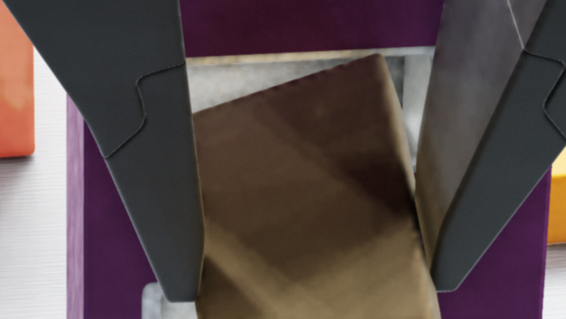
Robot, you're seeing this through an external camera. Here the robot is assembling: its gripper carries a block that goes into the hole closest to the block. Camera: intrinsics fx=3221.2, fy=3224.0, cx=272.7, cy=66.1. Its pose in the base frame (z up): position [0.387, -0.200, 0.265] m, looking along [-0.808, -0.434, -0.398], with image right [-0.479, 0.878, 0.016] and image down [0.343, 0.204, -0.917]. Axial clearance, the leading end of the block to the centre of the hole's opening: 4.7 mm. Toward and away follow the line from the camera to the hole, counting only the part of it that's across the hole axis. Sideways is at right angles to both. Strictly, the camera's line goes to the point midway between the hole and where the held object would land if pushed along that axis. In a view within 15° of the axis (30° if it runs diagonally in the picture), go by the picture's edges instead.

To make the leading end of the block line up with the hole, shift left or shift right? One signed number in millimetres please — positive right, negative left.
1.6
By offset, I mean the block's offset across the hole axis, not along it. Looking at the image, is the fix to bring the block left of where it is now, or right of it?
The fix is to bring it right.
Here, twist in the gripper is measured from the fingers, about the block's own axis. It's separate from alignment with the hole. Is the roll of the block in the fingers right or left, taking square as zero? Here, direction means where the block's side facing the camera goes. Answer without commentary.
left
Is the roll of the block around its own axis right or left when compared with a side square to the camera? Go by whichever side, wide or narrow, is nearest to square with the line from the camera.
left
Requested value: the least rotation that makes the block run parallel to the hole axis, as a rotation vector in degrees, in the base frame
[8, -9, 1]
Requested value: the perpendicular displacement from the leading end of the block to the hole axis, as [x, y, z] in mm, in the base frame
[-1.8, 2.2, -2.6]
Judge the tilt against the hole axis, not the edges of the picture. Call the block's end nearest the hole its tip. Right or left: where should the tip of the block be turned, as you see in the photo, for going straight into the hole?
left
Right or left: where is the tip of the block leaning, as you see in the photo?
right
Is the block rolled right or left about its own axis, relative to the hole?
left
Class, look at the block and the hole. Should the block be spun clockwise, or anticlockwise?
clockwise
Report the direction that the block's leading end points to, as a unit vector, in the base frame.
[-0.77, -0.60, 0.21]
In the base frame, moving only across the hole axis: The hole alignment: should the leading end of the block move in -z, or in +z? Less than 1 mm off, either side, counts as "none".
-z
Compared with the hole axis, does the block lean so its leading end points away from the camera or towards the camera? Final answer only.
towards
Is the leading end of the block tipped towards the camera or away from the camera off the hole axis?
towards
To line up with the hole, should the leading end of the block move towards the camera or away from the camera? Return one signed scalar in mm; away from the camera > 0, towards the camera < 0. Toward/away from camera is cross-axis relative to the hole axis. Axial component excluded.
3.5
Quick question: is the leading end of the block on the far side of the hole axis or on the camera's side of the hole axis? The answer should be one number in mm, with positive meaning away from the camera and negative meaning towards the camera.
-3.5
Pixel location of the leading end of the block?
(282, 114)
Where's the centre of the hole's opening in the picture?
(296, 116)
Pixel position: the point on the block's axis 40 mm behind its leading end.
(331, 303)
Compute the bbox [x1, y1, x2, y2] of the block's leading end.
[161, 47, 402, 179]
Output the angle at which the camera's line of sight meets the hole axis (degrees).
26.6°
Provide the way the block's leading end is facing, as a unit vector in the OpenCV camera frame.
[-0.15, -0.58, 0.80]
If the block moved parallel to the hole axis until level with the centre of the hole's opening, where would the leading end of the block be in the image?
(276, 100)
